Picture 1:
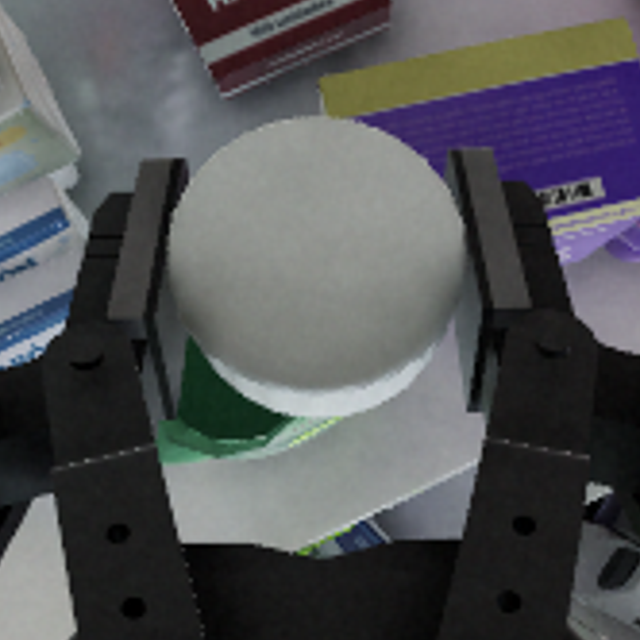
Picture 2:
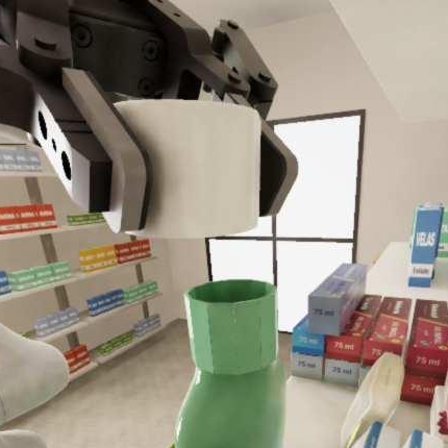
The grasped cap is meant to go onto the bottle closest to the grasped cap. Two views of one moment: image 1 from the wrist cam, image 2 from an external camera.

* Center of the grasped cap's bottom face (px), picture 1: [319, 297]
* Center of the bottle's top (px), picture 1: [220, 364]
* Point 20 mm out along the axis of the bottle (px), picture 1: [207, 360]
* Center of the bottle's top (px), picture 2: [230, 290]
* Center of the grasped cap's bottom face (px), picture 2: [192, 225]
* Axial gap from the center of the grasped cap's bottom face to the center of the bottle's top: 27.4 mm
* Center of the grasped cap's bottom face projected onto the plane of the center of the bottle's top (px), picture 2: [201, 306]
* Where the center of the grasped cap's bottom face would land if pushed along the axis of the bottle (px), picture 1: [320, 311]

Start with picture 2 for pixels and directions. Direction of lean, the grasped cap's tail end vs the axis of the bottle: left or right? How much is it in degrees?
Right, 2.2°

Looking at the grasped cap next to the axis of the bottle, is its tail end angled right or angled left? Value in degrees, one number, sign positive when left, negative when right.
-2.2

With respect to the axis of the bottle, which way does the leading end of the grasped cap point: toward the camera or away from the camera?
Away

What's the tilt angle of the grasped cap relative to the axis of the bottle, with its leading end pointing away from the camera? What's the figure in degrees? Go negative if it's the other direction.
4.5

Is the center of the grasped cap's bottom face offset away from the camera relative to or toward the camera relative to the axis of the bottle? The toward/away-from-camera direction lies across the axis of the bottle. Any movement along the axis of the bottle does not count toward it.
Toward

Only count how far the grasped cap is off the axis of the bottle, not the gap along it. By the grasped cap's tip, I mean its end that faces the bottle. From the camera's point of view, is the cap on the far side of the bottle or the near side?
The near side

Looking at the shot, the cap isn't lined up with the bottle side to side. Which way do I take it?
Right

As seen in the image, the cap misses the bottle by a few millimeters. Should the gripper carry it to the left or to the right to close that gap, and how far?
To the right, 11.5 mm
